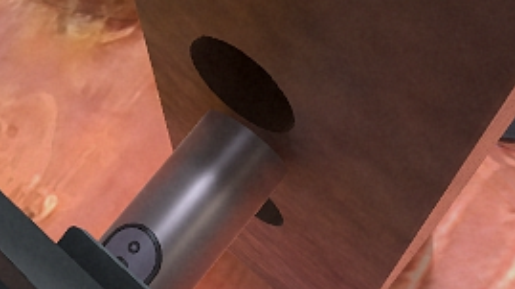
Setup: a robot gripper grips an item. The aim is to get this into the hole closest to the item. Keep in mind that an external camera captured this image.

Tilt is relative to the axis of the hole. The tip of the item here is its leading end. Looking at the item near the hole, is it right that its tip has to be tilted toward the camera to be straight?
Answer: No

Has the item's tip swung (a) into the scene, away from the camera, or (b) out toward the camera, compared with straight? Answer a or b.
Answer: b

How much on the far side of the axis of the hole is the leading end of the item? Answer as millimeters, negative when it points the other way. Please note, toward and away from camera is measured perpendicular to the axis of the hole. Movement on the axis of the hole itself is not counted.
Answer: 12.5

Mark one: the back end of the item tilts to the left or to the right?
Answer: right

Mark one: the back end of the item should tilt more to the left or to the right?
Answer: left
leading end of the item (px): [246, 142]
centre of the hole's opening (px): [239, 85]
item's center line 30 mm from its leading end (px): [161, 244]
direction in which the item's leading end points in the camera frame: [0.65, -0.75, 0.12]
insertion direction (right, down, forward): [0.68, -0.70, 0.22]
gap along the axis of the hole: 4.1 mm
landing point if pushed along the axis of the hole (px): [258, 129]
